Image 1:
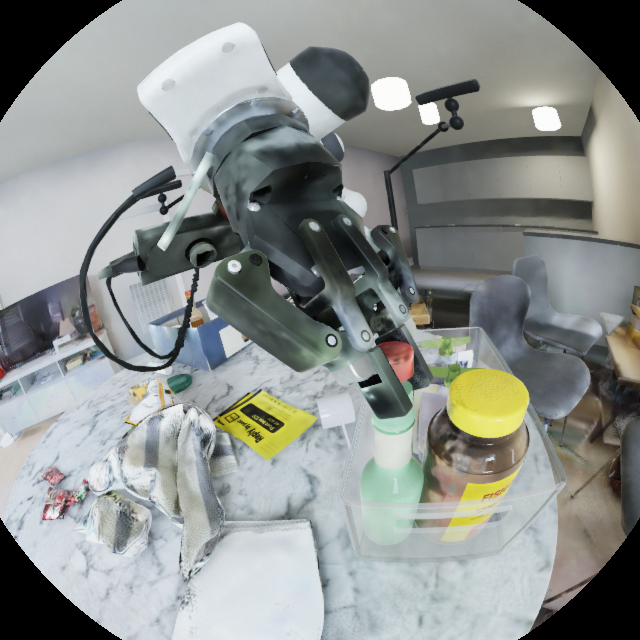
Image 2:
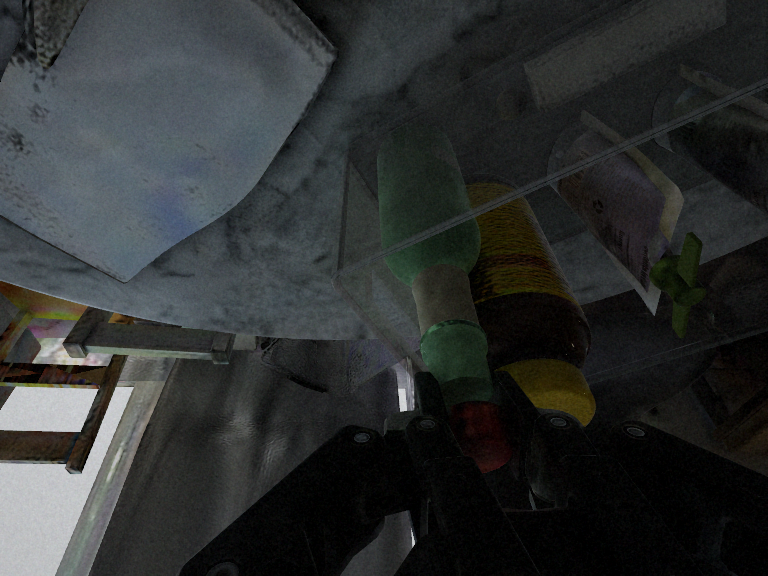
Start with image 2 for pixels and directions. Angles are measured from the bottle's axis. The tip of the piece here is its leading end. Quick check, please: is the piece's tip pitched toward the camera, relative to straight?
No
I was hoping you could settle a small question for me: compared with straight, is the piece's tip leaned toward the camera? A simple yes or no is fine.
No
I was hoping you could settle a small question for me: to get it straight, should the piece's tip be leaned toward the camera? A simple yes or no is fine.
Yes
